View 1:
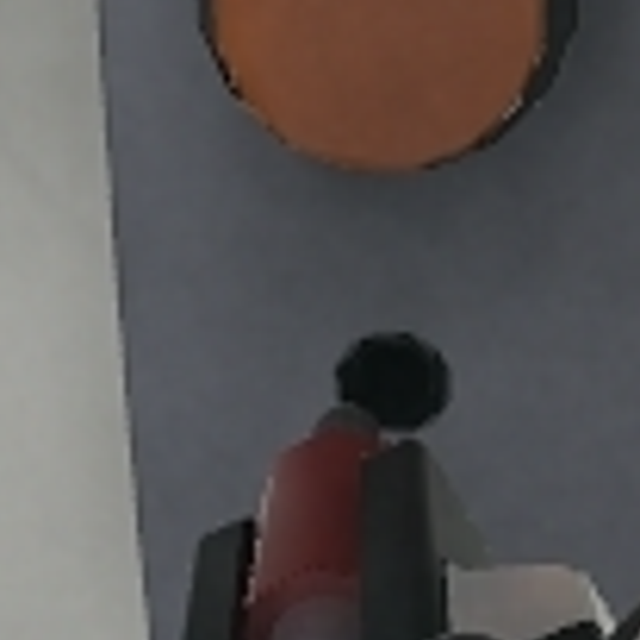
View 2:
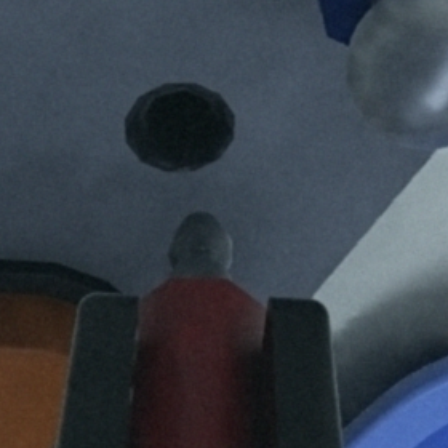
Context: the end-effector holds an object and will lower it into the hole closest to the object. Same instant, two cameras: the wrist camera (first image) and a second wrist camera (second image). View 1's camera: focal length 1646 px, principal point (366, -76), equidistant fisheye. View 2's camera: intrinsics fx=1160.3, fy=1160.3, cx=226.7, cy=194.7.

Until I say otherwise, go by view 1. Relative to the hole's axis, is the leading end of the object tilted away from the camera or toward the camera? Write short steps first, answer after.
Leading end at (348, 421)
30 mm back along its center line: (336, 554)
If it were straight, that would be at (319, 565)
The difference has a component of 13.8 px toward the camera
At about 7.98 px/mm, that's 13.8 / 7.98 = 1.7 mm
Its tail end leans asin(1.7 / 30) = 3° that way, so its leading end points away from the camera
Answer: away
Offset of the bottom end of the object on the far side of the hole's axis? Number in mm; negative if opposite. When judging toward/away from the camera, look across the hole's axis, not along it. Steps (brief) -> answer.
View 1: leading end at (348, 421), hole at (392, 384)
View 2: leading end at (201, 224), hole at (180, 128)
Let g be the gap along the axis, d the offset away from view 1's camera, and s the offset to the right in view 1
s ≈ -4.5 mm
In view 1 it looks 5.0 mm out along the axis: 0.48 g + 0.88 d + 0.02 s = 5.0
In view 2 it looks 12.7 mm out along the axis: 0.59 g - 0.59 d - 0.55 s = 12.7
Solving: g = 15.0 mm, d = -2.4 mm
Answer: -2.4
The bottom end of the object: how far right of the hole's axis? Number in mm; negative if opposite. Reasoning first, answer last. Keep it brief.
Leading end at (348, 421), hole at (392, 384)
Gap along the axis ≈ 14.9 mm
Pushed straight in, it lands at (359, 362)
Its miss has a component of 36.1 px left
Scale that way ≈ 7.95 px/mm
Offset = 36.1 / 7.95 = 4.5 mm
Answer: -4.5
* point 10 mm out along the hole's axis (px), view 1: (386, 424)
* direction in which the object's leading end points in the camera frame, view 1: [0.03, -0.17, 0.98]
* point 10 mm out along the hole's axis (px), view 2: (183, 173)
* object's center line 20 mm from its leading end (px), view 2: (198, 338)
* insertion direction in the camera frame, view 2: [-0.08, -0.63, 0.77]
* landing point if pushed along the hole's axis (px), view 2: (194, 155)
